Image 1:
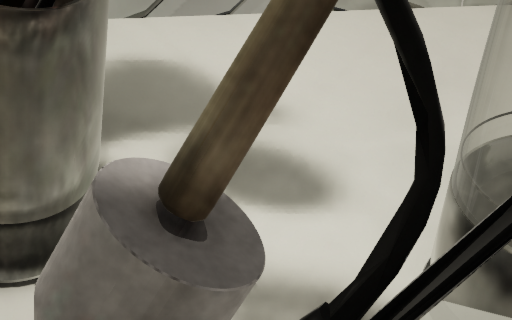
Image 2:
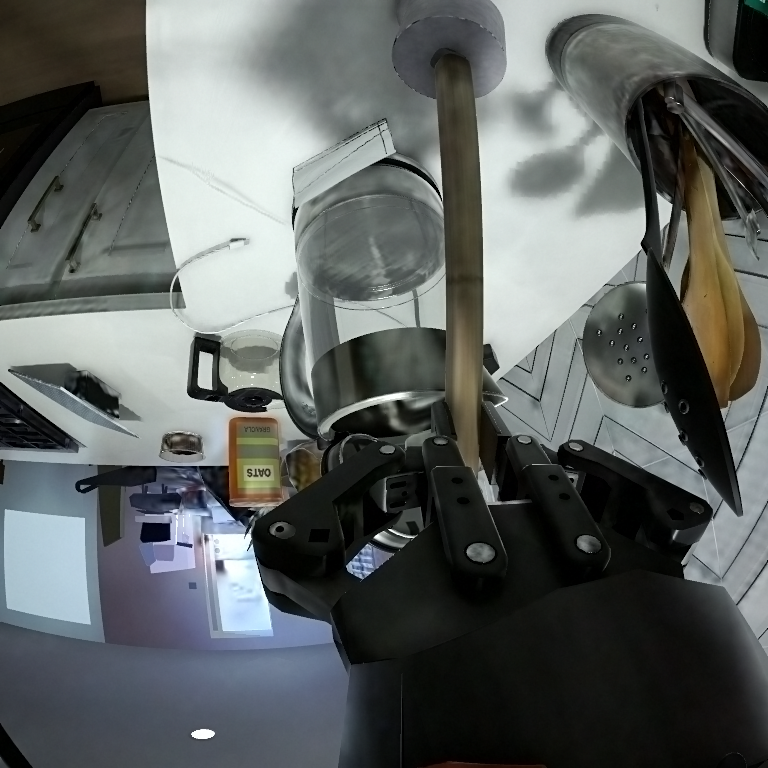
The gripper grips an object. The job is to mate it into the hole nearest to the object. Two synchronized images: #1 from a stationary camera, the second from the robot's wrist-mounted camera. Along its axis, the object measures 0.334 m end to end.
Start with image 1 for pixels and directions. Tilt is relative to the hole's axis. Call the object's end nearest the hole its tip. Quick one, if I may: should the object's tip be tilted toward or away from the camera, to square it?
Away

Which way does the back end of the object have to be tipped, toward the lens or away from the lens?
Toward the lens

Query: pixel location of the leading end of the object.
(178,209)

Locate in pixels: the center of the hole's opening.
(181,220)

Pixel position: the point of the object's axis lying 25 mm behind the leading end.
(213,150)

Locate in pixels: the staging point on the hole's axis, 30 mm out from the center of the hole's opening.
(221,156)

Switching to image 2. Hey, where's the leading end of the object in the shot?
(452,62)

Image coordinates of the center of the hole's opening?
(448,62)

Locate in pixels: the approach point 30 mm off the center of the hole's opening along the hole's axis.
(444,89)

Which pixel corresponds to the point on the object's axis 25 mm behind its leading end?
(454,90)

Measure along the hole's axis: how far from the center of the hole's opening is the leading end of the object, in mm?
3 mm

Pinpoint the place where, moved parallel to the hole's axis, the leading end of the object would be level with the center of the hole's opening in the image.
(452,59)

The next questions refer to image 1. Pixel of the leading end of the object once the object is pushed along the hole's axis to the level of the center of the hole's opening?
(173,216)

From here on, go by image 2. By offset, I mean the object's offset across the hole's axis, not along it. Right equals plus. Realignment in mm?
-2 mm
